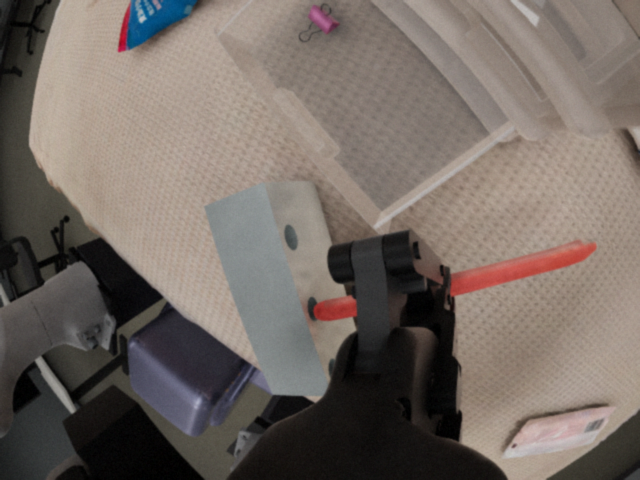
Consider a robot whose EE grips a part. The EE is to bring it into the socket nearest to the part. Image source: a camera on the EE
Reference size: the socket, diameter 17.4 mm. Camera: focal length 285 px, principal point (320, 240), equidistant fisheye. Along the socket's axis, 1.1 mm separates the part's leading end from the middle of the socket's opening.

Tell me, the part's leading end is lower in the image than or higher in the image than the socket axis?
lower
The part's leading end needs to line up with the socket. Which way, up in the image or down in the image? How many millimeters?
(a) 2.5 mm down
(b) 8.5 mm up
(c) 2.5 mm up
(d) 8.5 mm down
c
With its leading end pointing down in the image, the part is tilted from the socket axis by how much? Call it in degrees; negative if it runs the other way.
1
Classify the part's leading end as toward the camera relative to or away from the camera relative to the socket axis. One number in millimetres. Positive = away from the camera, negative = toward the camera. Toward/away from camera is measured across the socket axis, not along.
1.5
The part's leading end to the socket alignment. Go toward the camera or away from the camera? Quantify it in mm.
toward, 1.5 mm
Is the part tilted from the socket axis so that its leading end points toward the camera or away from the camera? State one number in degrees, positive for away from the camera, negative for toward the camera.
-1
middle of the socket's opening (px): (313, 309)
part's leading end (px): (316, 312)
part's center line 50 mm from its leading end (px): (387, 300)
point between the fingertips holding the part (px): (435, 292)
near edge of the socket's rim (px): (307, 309)
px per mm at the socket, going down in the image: 1.4
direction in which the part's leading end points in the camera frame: [-0.91, 0.23, 0.35]
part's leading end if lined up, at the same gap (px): (314, 308)
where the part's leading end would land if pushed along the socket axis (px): (314, 312)
